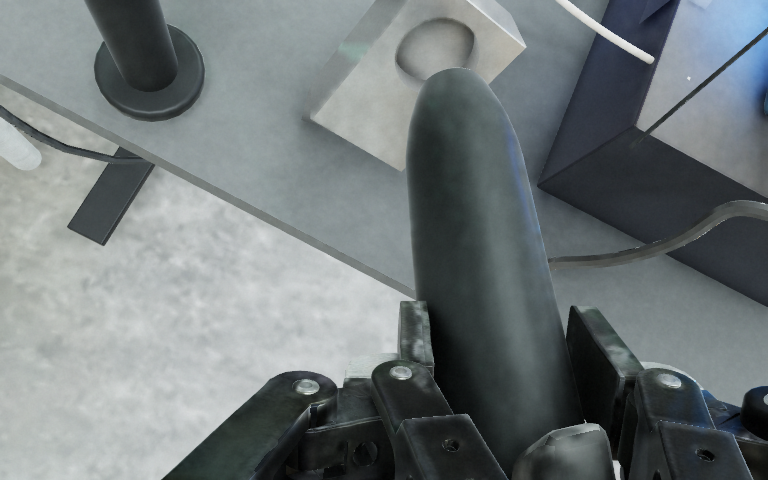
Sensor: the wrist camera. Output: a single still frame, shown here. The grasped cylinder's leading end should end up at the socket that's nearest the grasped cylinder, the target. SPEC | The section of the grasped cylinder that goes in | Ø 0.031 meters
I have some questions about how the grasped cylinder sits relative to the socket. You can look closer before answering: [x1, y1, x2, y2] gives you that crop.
[170, 0, 590, 420]
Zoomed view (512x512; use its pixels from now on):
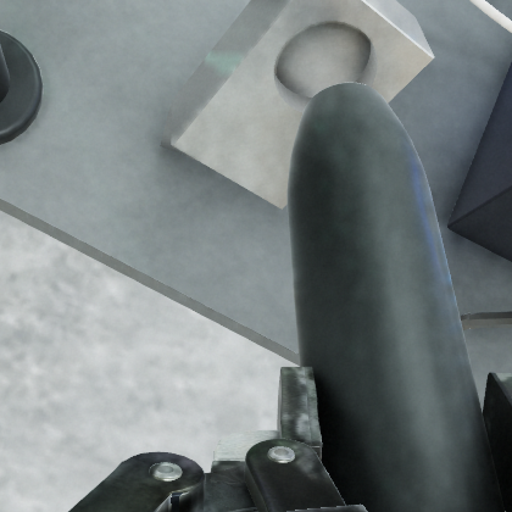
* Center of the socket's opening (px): [325, 70]
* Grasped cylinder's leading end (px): [343, 112]
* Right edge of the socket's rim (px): [376, 54]
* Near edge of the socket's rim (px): [312, 23]
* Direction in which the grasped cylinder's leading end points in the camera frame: [-0.05, -0.83, 0.56]
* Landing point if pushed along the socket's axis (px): [331, 68]
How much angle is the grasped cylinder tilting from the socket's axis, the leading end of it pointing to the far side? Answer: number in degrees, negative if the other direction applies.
-9.1
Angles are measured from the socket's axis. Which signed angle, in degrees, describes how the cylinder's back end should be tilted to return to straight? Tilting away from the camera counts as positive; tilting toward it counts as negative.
-9.1°
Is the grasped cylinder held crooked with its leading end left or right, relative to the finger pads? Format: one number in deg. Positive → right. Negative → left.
-4.4
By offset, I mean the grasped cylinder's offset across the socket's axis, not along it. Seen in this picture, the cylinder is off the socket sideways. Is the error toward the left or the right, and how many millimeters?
Toward the right, 2 mm
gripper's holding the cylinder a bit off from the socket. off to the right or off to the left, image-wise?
to the right
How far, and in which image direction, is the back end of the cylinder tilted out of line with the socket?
4.6° to the left
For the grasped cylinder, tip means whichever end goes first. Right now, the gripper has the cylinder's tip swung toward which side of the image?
Right
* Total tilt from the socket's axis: 10.1 degrees
